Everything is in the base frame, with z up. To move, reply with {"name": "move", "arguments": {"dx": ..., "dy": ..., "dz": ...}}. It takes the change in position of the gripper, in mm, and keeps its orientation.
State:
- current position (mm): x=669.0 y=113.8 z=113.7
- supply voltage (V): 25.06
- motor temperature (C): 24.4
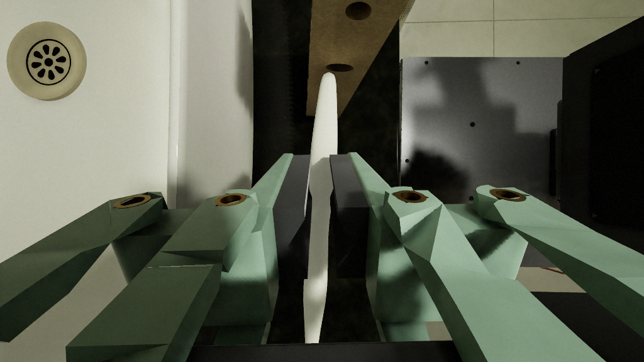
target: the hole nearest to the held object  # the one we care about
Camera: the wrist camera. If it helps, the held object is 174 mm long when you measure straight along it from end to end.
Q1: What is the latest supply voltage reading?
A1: 25.06 V

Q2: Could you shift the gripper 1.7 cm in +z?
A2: {"name": "move", "arguments": {"dx": 0.0, "dy": 0.0, "dz": 17.0}}
